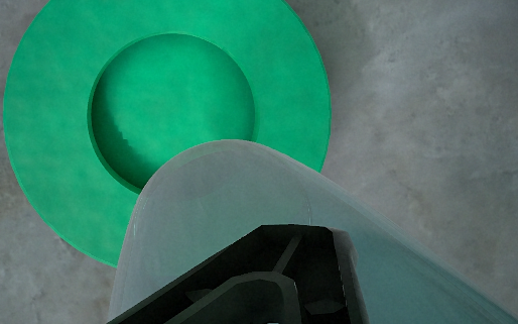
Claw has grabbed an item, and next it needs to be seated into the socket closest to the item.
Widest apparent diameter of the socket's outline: 173 px
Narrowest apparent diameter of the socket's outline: 170 px
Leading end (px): (222, 223)

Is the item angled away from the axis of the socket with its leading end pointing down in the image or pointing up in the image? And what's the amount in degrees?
Up, 13.3°

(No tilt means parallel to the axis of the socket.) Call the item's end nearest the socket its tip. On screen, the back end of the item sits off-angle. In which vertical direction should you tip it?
Up

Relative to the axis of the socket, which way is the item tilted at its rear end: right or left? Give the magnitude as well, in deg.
Right, 5.4°

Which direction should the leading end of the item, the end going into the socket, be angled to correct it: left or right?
right
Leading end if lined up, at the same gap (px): (178, 122)
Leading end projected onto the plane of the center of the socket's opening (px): (213, 202)
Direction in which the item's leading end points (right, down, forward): [-0.26, -0.29, 0.92]
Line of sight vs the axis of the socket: 3.5°
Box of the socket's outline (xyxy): [87, 31, 259, 201]
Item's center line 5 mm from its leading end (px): (226, 230)

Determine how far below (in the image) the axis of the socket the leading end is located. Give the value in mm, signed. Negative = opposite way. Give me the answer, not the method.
31.5

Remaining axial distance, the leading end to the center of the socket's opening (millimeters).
Can't tell exactly from nearly end-on: probably 26 to 47 mm. A look from the side would settle it.
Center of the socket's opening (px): (175, 117)
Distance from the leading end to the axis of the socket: 34.3 mm
